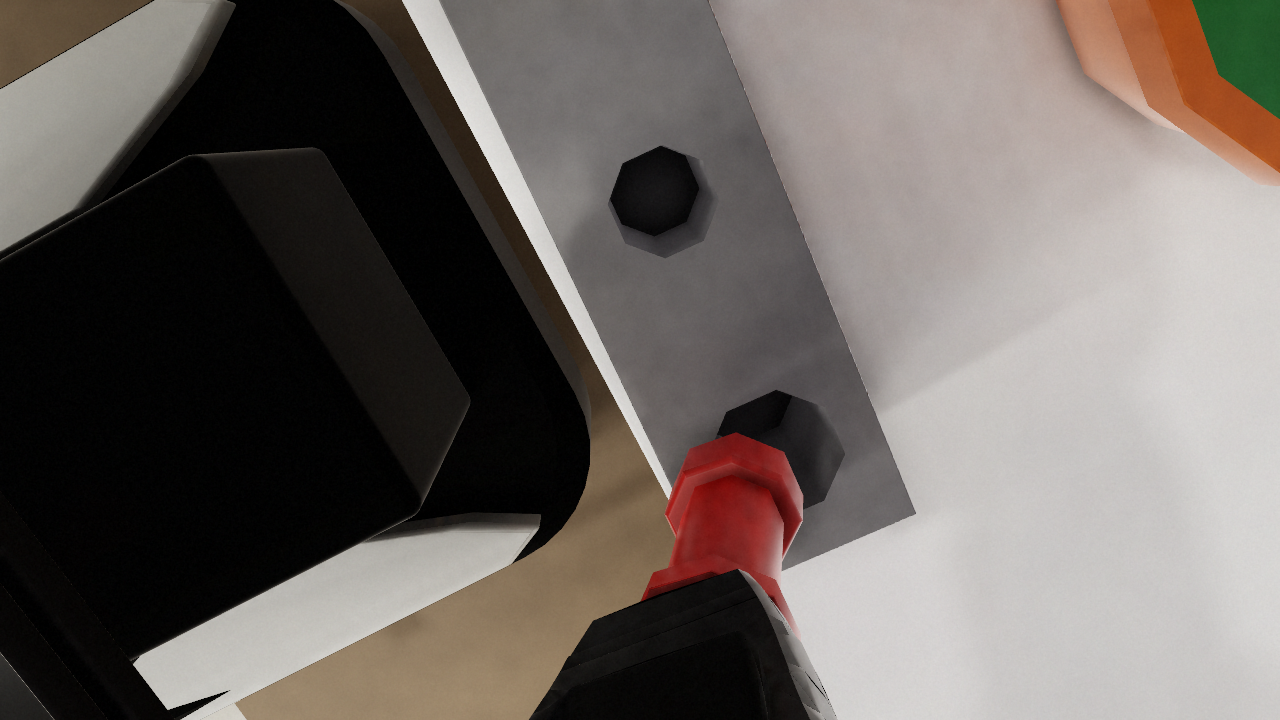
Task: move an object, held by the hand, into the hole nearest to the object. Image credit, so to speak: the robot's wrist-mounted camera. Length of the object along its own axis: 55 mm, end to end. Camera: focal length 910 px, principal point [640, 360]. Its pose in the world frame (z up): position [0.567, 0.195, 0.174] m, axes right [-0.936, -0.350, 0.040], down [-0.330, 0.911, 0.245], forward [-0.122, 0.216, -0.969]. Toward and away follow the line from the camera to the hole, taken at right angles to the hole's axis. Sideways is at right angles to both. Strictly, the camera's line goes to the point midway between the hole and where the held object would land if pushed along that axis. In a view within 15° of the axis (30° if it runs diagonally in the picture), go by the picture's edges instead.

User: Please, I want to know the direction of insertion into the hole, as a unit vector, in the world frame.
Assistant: [0.00, 0.00, -1.00]

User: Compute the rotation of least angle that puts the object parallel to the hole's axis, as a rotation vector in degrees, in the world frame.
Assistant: [9, -10, 0]

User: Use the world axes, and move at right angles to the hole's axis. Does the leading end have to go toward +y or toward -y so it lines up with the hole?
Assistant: -y

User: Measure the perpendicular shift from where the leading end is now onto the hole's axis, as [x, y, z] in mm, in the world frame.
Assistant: [-6.3, -4.8, 0.0]

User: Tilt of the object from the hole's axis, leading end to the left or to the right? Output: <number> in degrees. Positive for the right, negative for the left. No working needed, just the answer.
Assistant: +13

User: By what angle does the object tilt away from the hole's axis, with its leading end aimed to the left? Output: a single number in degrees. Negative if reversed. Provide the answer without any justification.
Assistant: -13

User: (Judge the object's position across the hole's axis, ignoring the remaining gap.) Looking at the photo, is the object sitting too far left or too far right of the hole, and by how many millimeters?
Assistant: Too far left, 8 mm

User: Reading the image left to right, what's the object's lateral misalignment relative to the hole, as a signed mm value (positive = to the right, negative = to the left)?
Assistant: -8 mm

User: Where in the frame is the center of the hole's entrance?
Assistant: [775, 456]

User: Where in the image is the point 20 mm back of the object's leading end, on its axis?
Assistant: [726, 556]

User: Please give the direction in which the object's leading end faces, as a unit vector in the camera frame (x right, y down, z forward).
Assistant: [0.17, -0.33, 0.93]

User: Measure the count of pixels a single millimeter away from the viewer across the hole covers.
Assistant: 5.6

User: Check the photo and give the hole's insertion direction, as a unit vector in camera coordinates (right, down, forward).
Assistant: [-0.04, -0.25, 0.97]

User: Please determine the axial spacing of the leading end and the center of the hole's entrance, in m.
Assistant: 0.008 m

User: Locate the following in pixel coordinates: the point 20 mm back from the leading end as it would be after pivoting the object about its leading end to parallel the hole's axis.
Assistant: [758, 545]

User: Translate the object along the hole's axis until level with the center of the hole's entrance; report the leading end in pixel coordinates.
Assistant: [730, 470]

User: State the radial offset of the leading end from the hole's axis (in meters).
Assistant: 0.008 m
